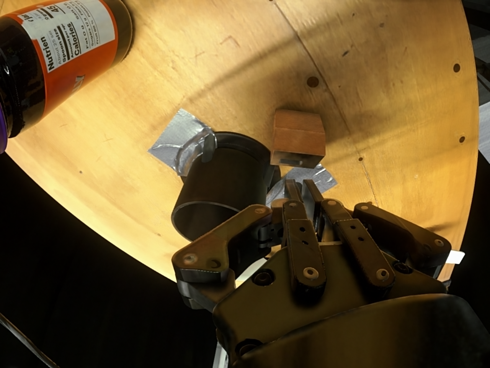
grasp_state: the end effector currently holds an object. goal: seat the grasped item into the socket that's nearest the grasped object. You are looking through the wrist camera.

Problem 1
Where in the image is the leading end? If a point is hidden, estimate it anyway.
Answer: [296, 182]
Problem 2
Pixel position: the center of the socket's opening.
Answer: [291, 162]
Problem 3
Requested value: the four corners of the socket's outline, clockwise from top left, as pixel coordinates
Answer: [281, 159], [302, 161], [300, 165], [279, 163]
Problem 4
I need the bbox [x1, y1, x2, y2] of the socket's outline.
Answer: [279, 159, 302, 165]
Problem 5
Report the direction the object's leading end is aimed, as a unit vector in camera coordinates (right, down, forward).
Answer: [0.01, -0.96, 0.27]
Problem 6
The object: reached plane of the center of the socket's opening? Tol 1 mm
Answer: no
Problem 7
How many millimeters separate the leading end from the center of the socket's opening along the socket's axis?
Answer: 14.0 mm
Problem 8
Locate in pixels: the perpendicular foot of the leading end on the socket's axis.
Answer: [290, 180]
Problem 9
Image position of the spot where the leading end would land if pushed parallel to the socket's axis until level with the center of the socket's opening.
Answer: [296, 164]
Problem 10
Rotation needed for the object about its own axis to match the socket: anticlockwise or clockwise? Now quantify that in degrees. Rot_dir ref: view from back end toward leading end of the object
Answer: Hard to tell from this view: probably between 1° anticlockwise and 37° anticlockwise. I'd look again from closer, or from another side.
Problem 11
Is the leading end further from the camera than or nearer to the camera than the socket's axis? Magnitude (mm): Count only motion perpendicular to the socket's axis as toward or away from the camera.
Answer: Unclear from this view: somewhere between 2.0 mm nearer and 8.0 mm further. A closer look or another angle would help.
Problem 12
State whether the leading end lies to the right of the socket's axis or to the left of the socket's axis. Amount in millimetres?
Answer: 4.6 mm right
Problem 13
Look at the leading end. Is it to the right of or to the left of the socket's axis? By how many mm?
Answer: 4.6 mm right
